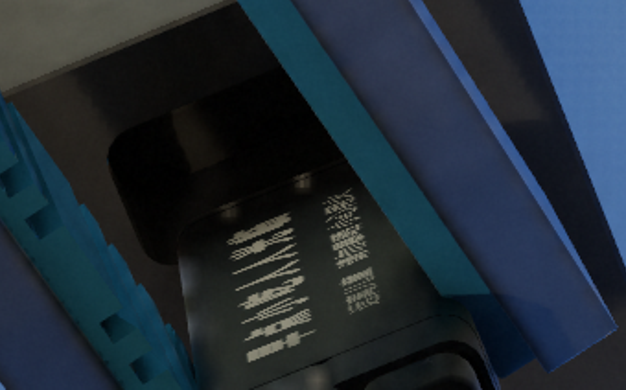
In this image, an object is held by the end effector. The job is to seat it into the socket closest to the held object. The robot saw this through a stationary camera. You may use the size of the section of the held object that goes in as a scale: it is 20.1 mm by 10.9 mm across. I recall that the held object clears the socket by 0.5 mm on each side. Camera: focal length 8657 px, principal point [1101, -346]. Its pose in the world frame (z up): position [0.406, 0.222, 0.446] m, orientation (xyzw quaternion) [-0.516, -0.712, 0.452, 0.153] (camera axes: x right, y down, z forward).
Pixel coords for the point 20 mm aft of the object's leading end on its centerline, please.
[328, 297]
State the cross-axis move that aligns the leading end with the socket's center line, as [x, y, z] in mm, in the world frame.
[0.2, -2.5, 7.0]
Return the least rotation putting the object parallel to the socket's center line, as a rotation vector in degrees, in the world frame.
[-7, 7, 2]
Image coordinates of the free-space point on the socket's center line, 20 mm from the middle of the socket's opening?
[292, 248]
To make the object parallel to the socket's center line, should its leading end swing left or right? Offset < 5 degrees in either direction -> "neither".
neither
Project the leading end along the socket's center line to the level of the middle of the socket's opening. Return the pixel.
[309, 226]
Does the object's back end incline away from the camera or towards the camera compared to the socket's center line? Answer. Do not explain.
towards
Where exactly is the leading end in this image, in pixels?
[315, 241]
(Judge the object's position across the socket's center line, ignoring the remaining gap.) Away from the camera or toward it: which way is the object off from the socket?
away
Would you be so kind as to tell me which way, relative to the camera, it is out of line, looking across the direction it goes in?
Away from the camera
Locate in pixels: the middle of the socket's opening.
[253, 155]
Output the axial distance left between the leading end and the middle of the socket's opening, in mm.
3.1
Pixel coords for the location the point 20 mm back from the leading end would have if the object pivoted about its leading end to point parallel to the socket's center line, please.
[355, 336]
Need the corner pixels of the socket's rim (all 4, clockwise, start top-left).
[96, 141], [354, 34], [409, 169], [153, 275]
